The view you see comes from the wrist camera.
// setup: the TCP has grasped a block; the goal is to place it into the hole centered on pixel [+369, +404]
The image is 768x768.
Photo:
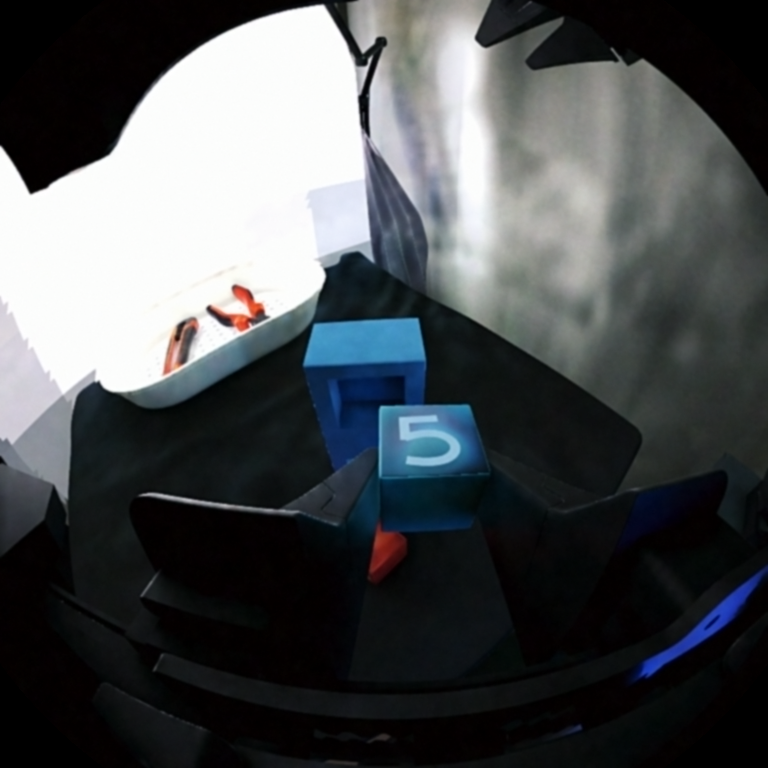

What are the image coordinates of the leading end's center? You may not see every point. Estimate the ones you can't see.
(422, 437)

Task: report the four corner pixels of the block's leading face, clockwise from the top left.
(379, 404), (469, 403), (457, 462), (380, 465)

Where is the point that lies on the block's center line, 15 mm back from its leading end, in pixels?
(426, 469)

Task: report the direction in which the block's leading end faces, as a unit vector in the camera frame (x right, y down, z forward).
[-0.01, -0.58, 0.82]

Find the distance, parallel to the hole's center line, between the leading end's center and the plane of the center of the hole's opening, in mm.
26.7 mm

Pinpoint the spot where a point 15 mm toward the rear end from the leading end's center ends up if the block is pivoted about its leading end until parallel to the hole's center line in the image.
(426, 473)

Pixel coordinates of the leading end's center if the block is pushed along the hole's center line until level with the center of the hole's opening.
(415, 384)

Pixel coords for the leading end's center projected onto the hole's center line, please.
(369, 456)

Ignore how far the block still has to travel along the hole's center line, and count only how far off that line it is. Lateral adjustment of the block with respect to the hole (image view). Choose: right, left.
Left

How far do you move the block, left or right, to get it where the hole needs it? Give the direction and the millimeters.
19.8 mm left

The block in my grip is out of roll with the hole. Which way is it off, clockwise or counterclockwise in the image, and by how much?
Clockwise, by 2.5°.

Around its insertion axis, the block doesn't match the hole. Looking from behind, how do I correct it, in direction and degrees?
Counter-clockwise by 2.5°

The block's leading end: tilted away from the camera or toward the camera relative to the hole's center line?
away

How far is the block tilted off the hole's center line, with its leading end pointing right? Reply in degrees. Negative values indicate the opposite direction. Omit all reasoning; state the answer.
0.1

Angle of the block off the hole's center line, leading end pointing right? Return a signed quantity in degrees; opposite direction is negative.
0.1

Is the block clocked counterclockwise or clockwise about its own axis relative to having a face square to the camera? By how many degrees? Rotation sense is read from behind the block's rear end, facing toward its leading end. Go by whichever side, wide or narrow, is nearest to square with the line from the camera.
9.6 deg clockwise

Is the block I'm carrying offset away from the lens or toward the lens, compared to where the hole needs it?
It's offset toward the lens.

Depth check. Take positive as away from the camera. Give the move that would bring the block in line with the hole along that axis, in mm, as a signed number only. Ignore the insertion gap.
+10.5

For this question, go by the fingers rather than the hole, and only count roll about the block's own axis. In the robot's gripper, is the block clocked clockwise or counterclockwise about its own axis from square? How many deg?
0.9 deg clockwise
